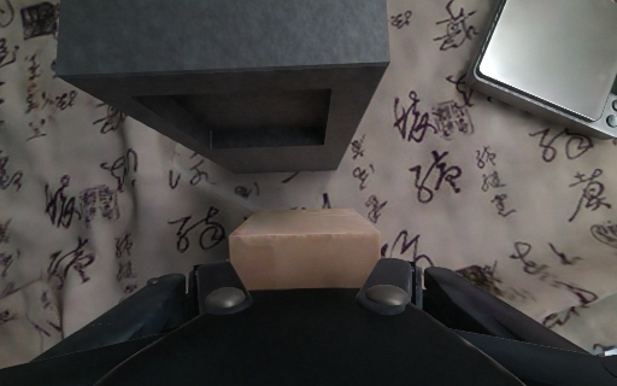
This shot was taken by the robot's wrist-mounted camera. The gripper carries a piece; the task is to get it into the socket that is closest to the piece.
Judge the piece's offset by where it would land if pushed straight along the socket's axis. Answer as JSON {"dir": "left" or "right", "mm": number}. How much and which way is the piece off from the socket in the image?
{"dir": "right", "mm": 22.3}
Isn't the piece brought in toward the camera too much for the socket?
No
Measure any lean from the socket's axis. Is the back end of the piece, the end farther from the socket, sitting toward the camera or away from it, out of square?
Away from it
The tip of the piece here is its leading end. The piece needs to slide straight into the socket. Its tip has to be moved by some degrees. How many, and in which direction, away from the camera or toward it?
11 degrees, away from the camera.
